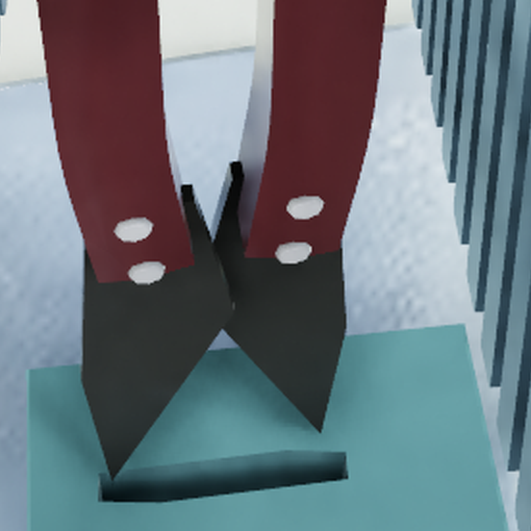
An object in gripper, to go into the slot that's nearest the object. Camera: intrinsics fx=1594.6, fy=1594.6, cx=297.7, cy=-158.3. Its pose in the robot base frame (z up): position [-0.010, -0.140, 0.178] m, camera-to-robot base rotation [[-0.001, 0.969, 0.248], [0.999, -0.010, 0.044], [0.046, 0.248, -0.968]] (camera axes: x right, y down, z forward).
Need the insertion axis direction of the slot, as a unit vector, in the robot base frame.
[0.86, 0.00, -0.51]

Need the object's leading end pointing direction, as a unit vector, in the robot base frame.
[0.86, 0.00, -0.50]

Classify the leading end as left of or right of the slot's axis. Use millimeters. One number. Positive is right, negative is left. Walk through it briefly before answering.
Leading end at (216, 450), slot at (223, 476)
Gap along the axis ≈ 0.2 mm
Pushed straight in, it lands at (216, 450)
Its miss has a component of 6.1 px left
Scale that way ≈ 9.69 px/mm
Offset = 6.1 / 9.69 = 0.6 mm
=> -0.6

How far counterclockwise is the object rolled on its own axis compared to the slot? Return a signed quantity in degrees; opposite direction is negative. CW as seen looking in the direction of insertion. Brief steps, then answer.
Across its leading end, its midline runs from (109, 475) to (320, 425)
Matched to the slot, that would run from (108, 461) to (323, 438)
So it's rolled about 7° counterclockwise
=> 7

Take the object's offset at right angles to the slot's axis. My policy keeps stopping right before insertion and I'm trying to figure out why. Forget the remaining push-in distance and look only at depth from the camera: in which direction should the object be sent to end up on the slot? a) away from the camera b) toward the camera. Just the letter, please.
b

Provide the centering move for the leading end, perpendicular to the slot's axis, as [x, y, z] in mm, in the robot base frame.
[1.4, 0.7, 2.3]

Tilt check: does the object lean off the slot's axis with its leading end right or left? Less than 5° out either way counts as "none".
none

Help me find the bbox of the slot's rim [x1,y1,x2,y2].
[98, 450, 347, 502]

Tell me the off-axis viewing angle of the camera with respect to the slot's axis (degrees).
23

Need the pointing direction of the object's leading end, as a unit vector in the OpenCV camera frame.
[-0.03, 0.71, 0.70]

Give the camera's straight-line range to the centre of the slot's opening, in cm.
17.7 cm

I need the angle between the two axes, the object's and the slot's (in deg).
1
